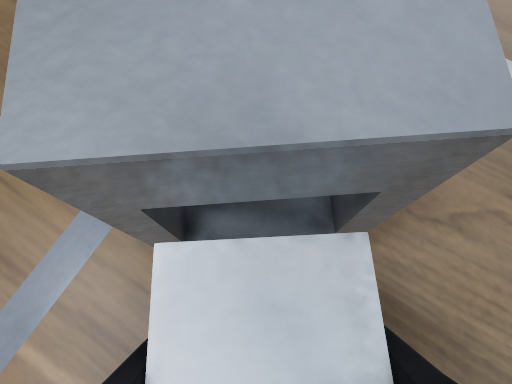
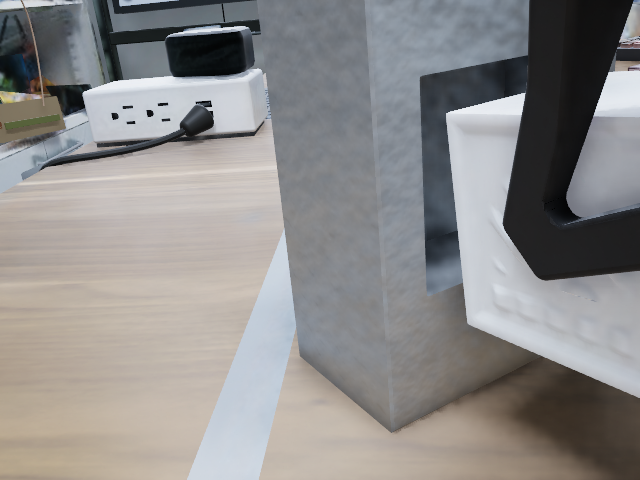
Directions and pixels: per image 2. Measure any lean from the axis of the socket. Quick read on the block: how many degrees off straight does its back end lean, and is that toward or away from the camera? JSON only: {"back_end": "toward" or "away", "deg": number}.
{"back_end": "toward", "deg": 4}

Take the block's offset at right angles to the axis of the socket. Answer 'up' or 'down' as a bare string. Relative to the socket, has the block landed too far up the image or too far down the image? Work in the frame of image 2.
down

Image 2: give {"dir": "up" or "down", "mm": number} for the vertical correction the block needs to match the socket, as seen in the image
{"dir": "up", "mm": 4.7}

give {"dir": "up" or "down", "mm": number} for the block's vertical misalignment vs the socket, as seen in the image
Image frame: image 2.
{"dir": "down", "mm": 4.7}

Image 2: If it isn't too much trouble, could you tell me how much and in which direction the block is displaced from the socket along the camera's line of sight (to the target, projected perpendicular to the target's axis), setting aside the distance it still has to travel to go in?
1.8 mm away from the camera

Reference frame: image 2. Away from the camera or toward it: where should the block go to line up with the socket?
Toward it

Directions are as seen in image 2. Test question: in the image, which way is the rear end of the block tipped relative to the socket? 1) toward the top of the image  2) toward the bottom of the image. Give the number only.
1

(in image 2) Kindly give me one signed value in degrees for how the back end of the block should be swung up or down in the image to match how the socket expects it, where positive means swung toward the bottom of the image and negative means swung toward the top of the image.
+5°
